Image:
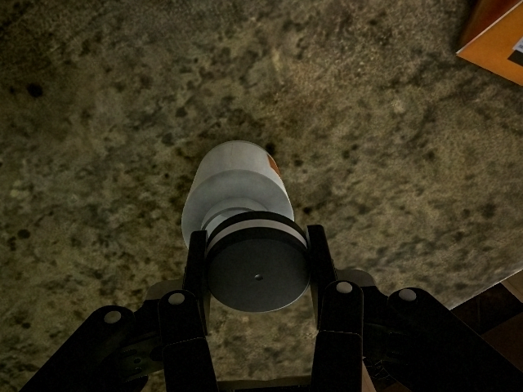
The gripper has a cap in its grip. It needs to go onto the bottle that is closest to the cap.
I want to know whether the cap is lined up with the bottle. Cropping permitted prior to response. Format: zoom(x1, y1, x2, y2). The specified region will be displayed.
zoom(130, 120, 330, 320)
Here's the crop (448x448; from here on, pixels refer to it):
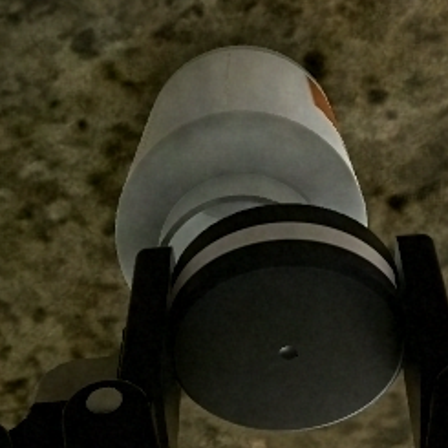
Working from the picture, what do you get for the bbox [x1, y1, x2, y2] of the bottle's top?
[152, 194, 330, 359]
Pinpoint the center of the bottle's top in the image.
(241, 279)
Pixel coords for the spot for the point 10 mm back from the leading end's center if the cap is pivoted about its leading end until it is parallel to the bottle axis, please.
(287, 316)
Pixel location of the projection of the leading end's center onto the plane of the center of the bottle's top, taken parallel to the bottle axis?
(283, 278)
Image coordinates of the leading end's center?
(284, 293)
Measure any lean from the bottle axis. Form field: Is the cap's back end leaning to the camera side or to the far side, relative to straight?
The back end leans 19° to the far side.
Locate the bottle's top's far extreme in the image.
(246, 359)
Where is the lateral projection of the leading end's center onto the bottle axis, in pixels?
(241, 293)
